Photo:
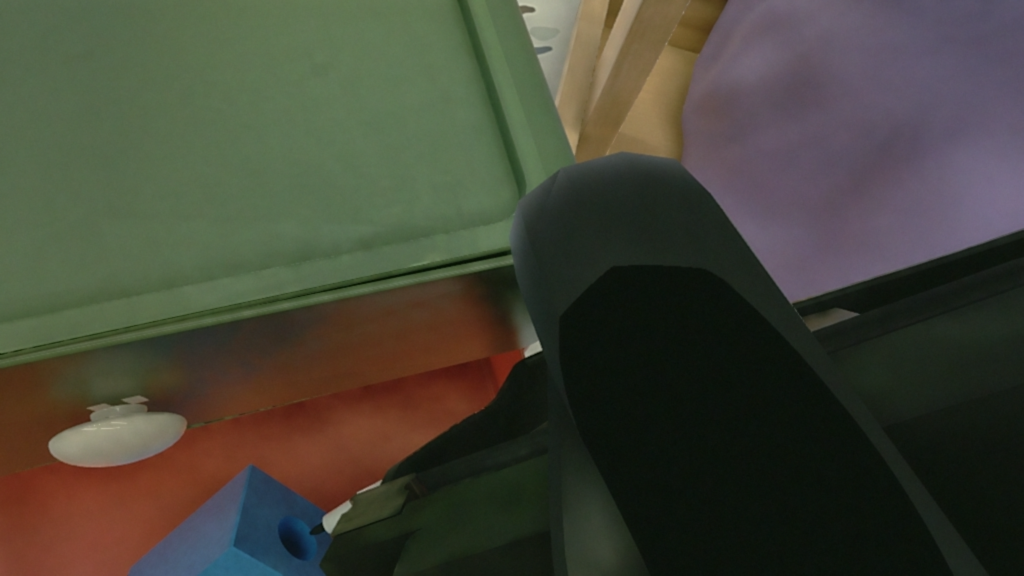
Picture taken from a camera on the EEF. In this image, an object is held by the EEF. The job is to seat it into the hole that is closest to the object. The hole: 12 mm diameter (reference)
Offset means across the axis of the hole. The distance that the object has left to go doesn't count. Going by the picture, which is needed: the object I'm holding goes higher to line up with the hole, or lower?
higher
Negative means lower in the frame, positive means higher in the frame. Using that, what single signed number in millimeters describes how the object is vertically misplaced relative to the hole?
-1 mm
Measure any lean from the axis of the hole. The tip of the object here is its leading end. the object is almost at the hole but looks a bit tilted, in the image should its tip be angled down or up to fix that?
its tip should be angled down.
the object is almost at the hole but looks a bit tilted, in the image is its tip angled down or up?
its tip is angled up.
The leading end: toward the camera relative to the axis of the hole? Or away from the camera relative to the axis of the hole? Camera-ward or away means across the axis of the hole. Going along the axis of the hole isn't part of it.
Away
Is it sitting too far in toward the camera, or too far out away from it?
Too far out away from it
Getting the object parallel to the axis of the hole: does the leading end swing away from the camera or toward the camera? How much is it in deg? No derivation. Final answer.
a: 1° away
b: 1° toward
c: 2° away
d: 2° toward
c
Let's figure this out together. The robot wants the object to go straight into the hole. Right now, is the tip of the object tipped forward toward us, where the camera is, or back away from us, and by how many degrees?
Forward toward us, 2 degrees.
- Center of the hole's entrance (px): (297, 538)
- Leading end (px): (310, 533)
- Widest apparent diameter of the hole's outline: 50 px
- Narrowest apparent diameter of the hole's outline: 31 px
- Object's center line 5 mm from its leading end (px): (328, 524)
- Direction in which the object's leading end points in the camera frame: [-0.88, 0.46, 0.07]
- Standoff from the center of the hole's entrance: 2 mm
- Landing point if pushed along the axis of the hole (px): (303, 539)
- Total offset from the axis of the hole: 2 mm
